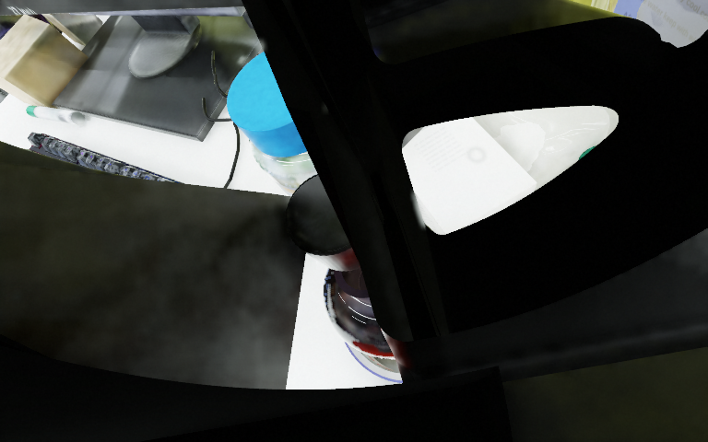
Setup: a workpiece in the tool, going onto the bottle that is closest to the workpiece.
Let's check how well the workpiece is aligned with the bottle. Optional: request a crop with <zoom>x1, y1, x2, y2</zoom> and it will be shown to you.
<zoom>260, 150, 440, 330</zoom>
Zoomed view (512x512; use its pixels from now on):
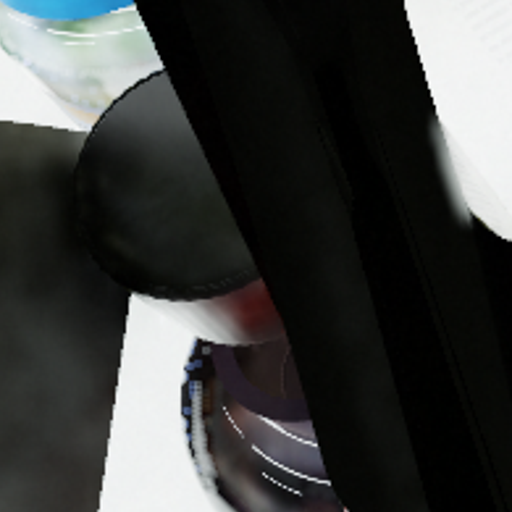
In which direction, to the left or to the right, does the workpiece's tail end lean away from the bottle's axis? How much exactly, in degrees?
2° right
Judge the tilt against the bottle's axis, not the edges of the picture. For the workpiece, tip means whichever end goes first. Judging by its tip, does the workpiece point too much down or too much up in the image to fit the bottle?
up
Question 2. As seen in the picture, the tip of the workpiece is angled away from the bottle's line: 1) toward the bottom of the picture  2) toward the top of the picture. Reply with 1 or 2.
2
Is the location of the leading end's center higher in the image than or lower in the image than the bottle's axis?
higher
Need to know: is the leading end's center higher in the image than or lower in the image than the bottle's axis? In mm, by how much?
9.2 mm higher
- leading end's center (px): (247, 234)
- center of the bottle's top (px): (295, 331)
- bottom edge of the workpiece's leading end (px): (248, 347)
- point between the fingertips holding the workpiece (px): (210, 138)
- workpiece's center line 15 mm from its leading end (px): (209, 188)
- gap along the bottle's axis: 10.4 mm
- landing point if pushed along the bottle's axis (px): (272, 263)
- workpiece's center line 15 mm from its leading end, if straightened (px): (204, 182)
